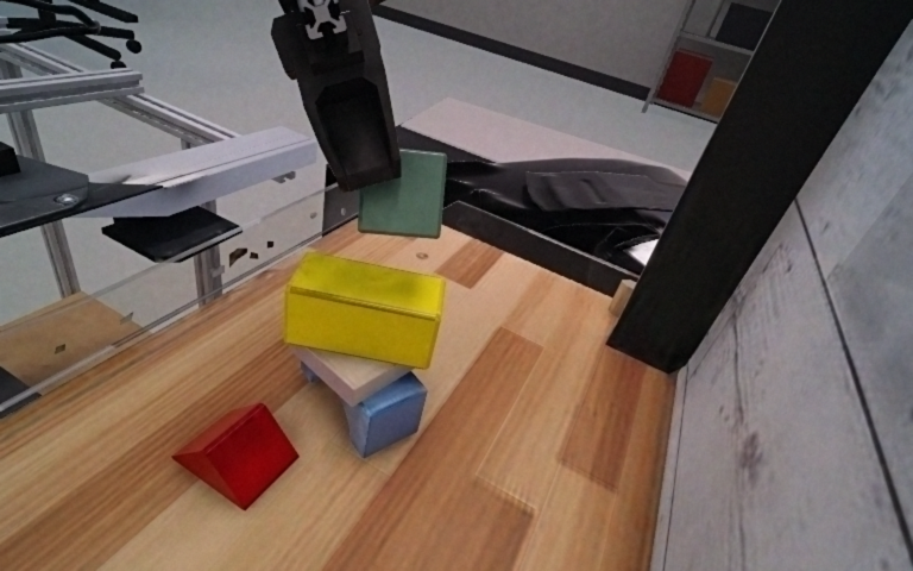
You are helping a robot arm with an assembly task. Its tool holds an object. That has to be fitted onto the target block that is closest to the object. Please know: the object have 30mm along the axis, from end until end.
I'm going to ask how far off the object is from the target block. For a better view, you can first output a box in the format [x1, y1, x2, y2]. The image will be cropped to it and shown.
[180, 40, 530, 390]
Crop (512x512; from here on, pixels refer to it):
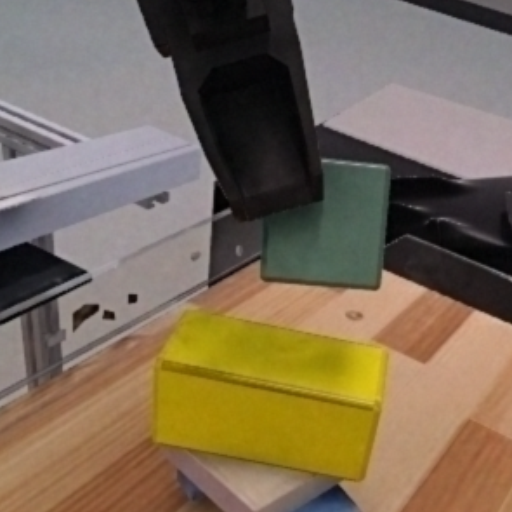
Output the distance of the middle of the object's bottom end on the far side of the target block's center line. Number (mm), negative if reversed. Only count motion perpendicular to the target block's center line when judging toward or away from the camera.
1
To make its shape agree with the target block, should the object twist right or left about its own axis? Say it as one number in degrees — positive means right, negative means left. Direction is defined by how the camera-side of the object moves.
-8
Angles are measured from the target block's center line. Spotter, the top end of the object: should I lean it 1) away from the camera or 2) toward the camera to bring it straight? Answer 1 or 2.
2
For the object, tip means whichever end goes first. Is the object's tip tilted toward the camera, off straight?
Yes.
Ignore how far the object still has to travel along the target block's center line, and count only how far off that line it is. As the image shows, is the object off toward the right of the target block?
Yes
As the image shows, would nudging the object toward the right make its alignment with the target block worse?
Yes
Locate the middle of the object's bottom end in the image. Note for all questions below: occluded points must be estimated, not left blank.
(318, 281)
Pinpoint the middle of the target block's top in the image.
(279, 353)
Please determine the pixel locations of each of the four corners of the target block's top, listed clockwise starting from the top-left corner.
(186, 305), (389, 346), (382, 406), (153, 360)
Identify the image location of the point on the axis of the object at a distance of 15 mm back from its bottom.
(322, 222)
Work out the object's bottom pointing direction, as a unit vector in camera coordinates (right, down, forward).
[-0.09, 0.98, 0.17]
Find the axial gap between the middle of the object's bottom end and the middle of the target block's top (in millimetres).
24 mm
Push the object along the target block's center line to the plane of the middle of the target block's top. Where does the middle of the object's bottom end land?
(306, 355)
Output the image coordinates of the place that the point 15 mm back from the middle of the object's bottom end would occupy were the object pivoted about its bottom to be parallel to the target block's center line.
(326, 229)
